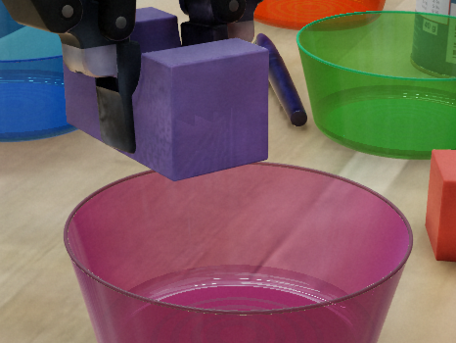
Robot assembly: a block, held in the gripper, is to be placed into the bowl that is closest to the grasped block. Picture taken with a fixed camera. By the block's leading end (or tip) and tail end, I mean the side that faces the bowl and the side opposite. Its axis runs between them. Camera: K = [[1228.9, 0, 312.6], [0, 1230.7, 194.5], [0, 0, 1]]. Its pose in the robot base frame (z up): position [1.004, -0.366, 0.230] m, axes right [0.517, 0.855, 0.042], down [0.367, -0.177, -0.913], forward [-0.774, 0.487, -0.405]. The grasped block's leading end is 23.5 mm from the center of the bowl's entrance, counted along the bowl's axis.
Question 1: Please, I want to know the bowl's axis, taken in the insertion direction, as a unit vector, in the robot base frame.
[0.00, 0.00, -1.00]
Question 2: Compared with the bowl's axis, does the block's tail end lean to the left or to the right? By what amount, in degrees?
left, 1 deg
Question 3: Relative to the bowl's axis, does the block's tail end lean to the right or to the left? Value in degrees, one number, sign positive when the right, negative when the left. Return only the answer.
-1
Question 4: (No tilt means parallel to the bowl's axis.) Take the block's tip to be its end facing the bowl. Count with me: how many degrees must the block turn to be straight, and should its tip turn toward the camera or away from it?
3 degrees, away from the camera.
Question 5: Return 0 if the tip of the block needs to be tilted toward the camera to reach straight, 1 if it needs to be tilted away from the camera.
1
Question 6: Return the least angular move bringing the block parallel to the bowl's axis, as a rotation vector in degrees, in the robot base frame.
[0, 3, 0]
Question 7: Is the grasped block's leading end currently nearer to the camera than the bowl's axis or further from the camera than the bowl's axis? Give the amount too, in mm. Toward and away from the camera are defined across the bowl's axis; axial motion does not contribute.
further, 19.8 mm
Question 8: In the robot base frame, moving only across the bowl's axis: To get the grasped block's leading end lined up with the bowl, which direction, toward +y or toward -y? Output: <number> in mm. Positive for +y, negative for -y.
14.9
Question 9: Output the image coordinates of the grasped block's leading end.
(163, 141)
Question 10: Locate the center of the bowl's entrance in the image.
(239, 226)
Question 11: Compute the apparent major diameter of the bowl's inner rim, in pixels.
342 px
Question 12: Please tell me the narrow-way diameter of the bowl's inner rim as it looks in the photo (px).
147 px
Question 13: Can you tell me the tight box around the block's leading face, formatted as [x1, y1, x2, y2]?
[65, 105, 269, 183]
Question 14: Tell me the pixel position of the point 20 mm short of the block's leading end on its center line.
(161, 85)
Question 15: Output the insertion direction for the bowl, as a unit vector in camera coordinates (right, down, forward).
[-0.04, 0.91, 0.41]
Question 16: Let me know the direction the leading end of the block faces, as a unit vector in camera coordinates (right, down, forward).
[-0.02, 0.93, 0.37]
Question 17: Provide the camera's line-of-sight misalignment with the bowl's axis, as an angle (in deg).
65 deg
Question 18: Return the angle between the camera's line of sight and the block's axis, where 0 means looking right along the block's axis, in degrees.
71 deg
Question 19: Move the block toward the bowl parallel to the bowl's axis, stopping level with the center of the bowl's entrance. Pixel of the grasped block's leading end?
(163, 202)
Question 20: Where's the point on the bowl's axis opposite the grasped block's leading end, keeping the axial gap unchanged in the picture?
(241, 163)
